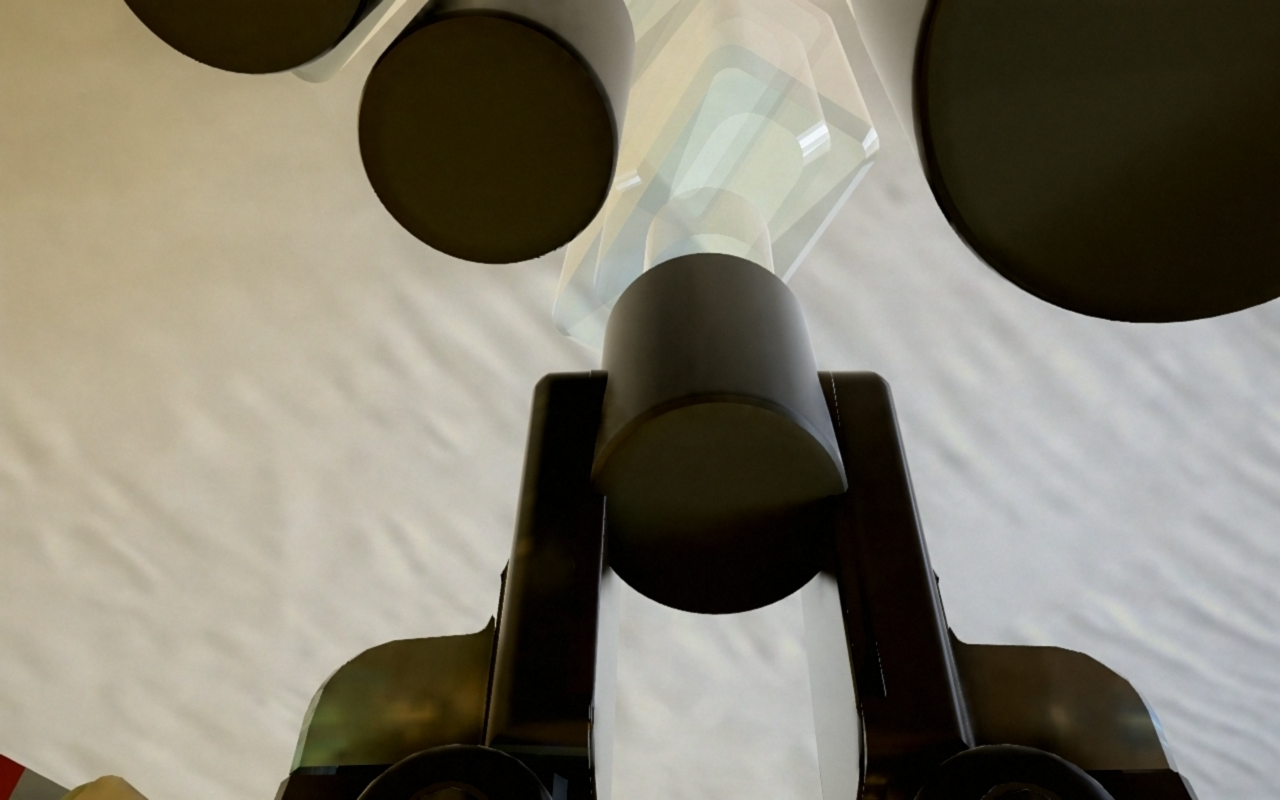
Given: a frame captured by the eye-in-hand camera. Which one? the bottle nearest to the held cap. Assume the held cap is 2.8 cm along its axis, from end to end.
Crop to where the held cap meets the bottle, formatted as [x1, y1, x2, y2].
[480, 100, 980, 600]
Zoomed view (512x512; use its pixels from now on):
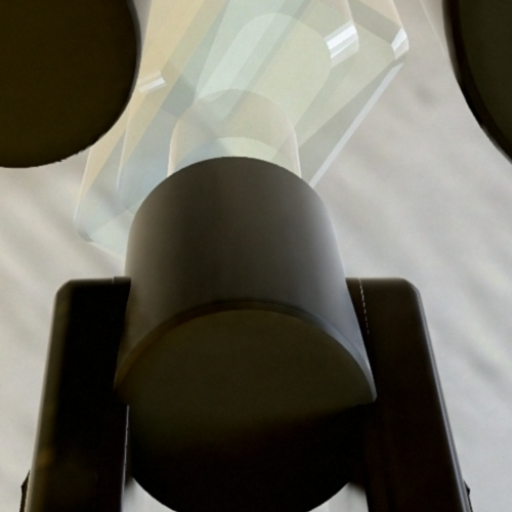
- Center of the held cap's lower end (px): [231, 254]
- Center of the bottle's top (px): [234, 201]
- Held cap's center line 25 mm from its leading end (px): [242, 406]
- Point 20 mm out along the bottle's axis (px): [235, 317]
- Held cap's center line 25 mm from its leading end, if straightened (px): [233, 418]
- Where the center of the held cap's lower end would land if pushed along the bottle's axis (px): [231, 247]

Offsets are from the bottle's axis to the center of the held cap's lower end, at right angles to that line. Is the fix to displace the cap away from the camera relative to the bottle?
No

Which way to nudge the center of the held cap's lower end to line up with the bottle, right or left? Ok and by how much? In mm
0 mm

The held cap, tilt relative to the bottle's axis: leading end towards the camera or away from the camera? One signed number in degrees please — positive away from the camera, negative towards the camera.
+2.5

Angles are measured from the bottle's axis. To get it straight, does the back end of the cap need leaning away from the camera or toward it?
Away from the camera

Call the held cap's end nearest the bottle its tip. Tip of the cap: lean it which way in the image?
Right

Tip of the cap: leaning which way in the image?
Left
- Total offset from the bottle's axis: 5 mm
